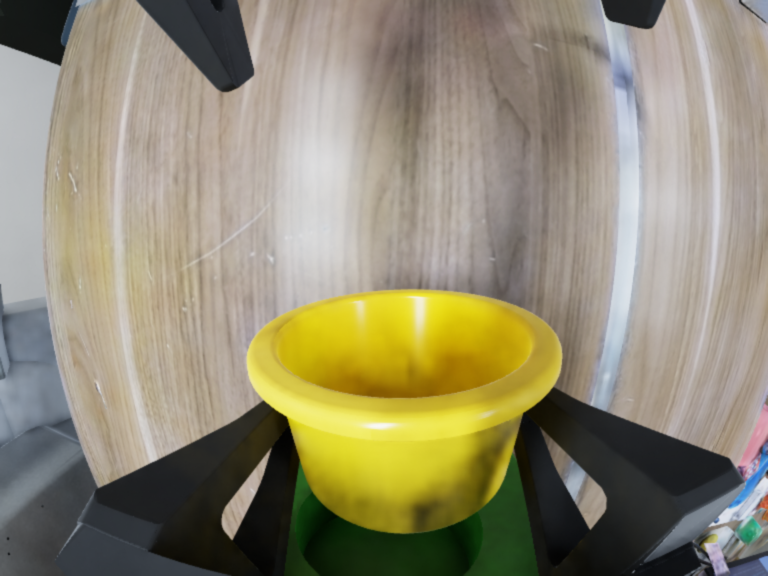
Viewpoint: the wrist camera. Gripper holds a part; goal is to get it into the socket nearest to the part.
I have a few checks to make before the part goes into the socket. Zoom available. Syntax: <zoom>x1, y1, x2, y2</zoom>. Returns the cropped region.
<zoom>210, 196, 590, 576</zoom>
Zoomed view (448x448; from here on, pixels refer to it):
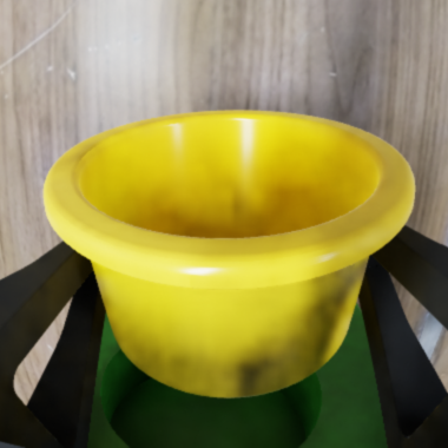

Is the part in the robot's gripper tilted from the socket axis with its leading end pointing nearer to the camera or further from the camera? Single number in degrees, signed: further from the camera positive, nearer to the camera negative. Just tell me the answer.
5

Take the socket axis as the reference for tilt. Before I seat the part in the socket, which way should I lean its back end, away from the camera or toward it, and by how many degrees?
Away from the camera, by 5 degrees.

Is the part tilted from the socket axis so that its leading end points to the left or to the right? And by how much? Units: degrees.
4° right

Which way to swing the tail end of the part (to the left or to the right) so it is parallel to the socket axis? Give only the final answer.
Right
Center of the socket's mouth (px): (212, 385)
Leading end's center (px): (230, 308)
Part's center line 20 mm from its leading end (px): (230, 252)
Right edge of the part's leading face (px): (345, 305)
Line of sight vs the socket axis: 42°
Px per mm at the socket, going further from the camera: 2.1
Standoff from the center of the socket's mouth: 35 mm
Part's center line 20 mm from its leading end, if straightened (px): (236, 249)
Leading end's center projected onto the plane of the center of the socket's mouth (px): (221, 387)
